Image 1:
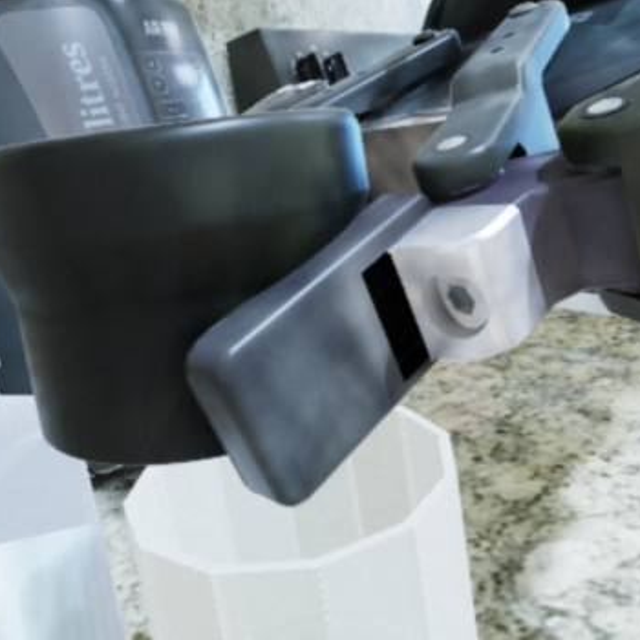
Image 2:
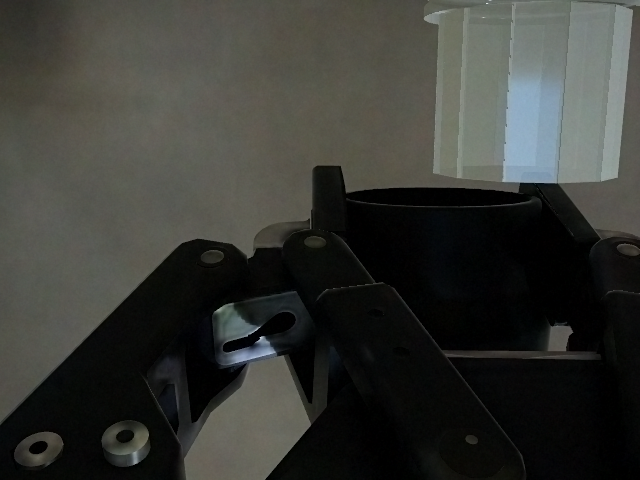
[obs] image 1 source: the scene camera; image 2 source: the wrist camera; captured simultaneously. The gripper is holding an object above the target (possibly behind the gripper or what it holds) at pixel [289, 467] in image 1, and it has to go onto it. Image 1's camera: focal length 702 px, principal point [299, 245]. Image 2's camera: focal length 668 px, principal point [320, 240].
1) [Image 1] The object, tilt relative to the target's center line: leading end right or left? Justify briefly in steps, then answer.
Leading end at [207, 392]
30 mm back along its center line: [176, 191]
If it were straight, that would be at [169, 192]
The difference has a component of 7.5 px right
At about 7.2 px/mm, that's 7.5 / 7.2 = 1.0 mm
Its rear end leans asin(1.0 / 30) = 2° that way, so its leading end points left
=> left

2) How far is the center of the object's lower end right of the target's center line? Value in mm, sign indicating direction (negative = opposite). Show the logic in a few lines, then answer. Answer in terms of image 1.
Leading end at [207, 392], target at [289, 467]
Gap along the axis ≈ 5.1 mm
Pushed straight on, it lands at [213, 424]
Its miss has a component of 66.2 px left
Scale that way ≈ 7.35 px/mm
Offset = 66.2 / 7.35 = 9.0 mm
=> -9.0

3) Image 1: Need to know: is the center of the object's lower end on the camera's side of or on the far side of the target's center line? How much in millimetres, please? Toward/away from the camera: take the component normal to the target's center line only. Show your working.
Image 1: leading end at [207, 392], target at [289, 467]
Image 2: leading end at [435, 195], target at [521, 173]
Let g be the gap along the axis, d the offset away from image 1's camera, and s the offset to the right in image 1
s ≈ -9.0 mm
In image 1 it looks 12.6 mm out along the axis: 0.89 g + 0.45 d + 0.02 s = 12.6
In image 2 it looks -18.6 mm across the axis (right is positive): -0.64 d + 0.77 s = -18.6
Solving: g = 5.1 mm, d = 18.2 mm
=> far side, 18.2 mm
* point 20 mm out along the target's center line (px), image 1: [262, 314]
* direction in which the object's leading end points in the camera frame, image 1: [0.12, 0.98, 0.16]
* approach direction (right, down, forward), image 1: [0.16, 0.97, 0.17]
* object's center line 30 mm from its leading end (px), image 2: [433, 319]
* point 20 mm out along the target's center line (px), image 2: [515, 256]
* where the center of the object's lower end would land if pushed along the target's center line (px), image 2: [436, 173]

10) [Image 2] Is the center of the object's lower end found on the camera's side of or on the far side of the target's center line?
camera's side

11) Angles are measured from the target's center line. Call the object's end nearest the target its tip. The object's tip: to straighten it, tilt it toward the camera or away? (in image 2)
Toward, by 2°.

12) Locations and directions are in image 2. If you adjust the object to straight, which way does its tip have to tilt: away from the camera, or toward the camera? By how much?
Toward the camera, 2 degrees
